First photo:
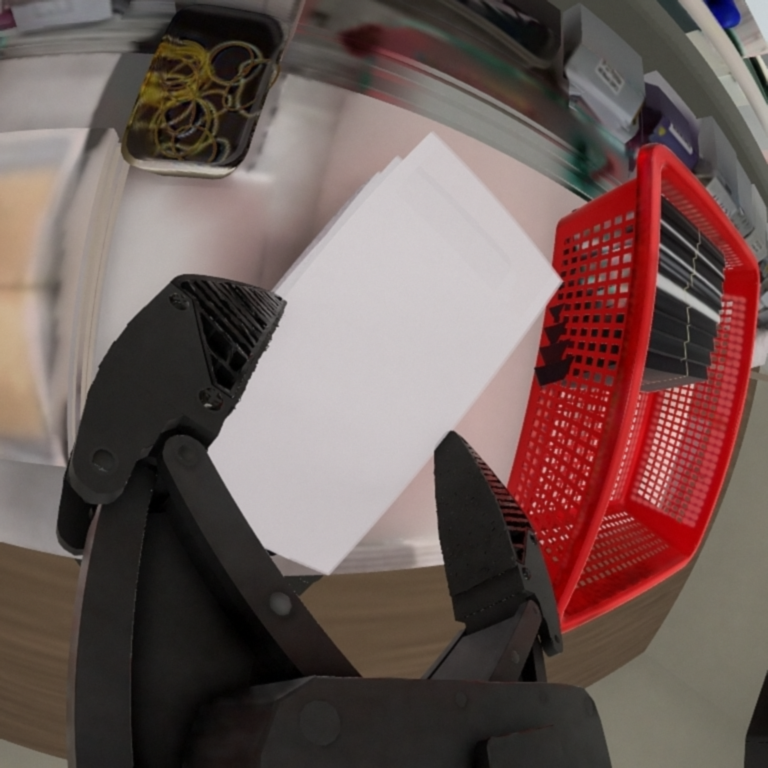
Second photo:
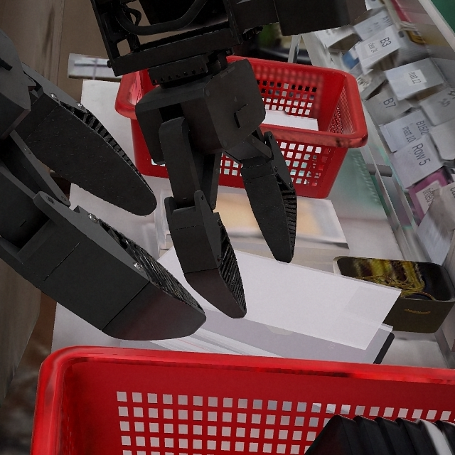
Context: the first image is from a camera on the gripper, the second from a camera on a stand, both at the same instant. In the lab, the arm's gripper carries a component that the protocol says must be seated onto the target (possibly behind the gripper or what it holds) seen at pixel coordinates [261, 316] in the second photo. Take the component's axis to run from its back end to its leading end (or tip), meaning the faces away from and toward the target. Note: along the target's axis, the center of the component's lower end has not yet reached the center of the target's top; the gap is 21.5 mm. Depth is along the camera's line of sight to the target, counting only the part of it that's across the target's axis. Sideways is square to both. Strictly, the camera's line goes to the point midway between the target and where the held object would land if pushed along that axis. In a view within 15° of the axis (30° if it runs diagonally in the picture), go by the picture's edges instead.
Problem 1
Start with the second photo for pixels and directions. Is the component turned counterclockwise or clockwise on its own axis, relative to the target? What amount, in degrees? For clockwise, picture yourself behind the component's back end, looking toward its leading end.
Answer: 1 deg clockwise

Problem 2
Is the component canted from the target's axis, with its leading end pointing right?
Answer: yes

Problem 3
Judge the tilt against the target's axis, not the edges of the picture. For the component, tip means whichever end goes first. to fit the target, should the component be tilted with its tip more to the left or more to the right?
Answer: left

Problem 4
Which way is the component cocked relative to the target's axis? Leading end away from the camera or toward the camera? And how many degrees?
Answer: 1 deg toward

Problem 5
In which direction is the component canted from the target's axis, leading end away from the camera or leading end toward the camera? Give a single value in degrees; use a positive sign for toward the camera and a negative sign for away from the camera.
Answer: 1

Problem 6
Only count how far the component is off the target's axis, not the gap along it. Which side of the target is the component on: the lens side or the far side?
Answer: the far side

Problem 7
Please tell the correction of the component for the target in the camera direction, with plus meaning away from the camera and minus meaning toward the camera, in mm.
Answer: -0.9 mm
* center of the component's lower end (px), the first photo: [372, 375]
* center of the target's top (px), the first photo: [357, 366]
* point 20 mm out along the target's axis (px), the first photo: [373, 374]
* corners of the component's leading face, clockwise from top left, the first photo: [430, 132], [560, 281], [327, 572], [156, 487]
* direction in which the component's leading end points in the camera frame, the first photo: [-0.31, -0.28, 0.91]
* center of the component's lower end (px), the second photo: [266, 290]
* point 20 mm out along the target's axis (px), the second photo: [266, 292]
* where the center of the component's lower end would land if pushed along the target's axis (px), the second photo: [261, 315]
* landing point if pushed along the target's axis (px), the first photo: [355, 366]

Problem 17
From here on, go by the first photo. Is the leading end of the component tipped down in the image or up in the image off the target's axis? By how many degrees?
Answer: 6 deg up

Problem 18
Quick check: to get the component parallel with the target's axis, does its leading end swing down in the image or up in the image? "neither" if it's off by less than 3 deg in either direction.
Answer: down
